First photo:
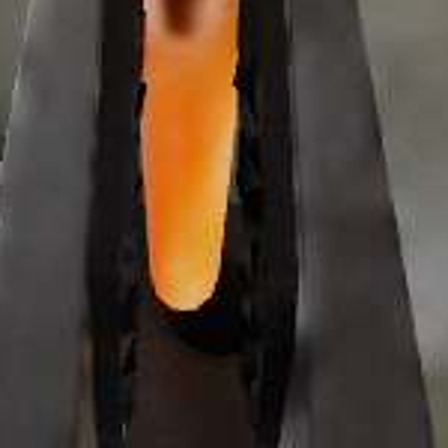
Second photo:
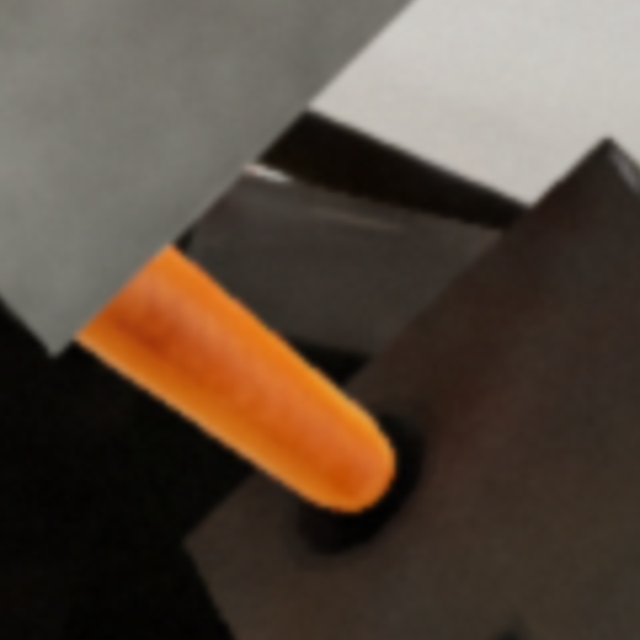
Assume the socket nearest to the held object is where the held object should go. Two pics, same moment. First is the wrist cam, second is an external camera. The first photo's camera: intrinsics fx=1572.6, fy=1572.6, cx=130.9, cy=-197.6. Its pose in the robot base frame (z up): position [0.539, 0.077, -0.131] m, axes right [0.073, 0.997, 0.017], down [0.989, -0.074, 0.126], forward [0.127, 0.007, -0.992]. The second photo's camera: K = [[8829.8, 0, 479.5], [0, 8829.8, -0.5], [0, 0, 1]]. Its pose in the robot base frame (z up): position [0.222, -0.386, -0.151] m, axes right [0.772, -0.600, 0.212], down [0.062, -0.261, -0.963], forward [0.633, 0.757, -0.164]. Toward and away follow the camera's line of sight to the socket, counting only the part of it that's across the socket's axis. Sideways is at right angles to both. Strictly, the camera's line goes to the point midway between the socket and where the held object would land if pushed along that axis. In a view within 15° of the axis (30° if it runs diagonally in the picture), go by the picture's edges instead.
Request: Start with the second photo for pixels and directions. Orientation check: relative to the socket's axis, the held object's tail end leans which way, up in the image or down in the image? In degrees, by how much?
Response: 1.8° down
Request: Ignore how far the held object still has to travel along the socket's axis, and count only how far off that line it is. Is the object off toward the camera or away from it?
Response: toward
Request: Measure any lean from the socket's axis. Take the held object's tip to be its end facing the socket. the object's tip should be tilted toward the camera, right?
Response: yes
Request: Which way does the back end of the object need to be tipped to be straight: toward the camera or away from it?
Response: The back end needs to be tipped away from the camera.
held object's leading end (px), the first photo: [183, 290]
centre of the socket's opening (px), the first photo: [219, 305]
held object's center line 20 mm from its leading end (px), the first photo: [187, 158]
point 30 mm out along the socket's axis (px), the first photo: [251, 112]
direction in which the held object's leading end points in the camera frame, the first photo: [0.00, 0.82, 0.57]
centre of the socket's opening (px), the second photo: [360, 484]
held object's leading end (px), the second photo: [366, 479]
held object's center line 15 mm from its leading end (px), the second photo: [231, 374]
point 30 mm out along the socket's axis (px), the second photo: [82, 252]
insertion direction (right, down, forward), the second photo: [0.63, 0.56, 0.53]
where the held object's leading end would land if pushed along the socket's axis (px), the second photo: [389, 498]
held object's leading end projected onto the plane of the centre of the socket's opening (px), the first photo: [181, 305]
